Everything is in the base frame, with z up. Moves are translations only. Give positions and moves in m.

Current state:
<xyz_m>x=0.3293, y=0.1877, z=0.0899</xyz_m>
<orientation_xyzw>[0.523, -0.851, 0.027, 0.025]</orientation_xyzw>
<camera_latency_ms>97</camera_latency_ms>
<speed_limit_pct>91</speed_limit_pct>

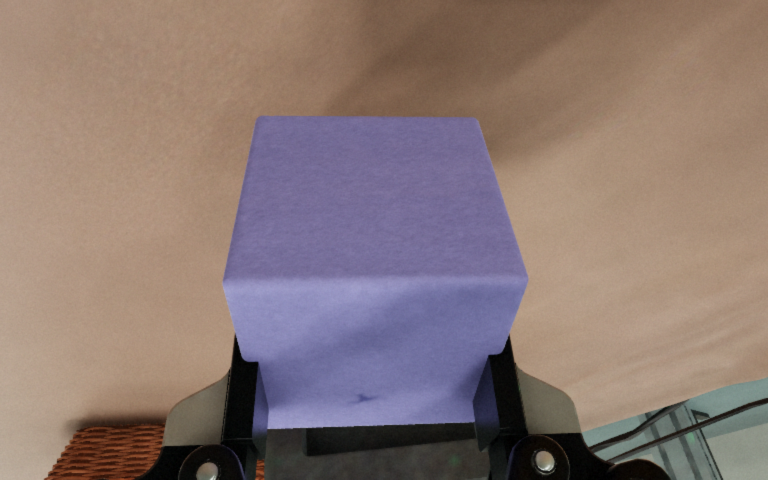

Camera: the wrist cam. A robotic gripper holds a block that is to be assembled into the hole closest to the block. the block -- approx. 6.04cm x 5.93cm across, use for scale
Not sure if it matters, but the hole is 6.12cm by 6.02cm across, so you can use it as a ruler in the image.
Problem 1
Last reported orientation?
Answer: [0.523, -0.851, 0.027, 0.025]
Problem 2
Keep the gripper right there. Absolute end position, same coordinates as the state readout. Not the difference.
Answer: x=0.3293, y=0.1877, z=0.0899
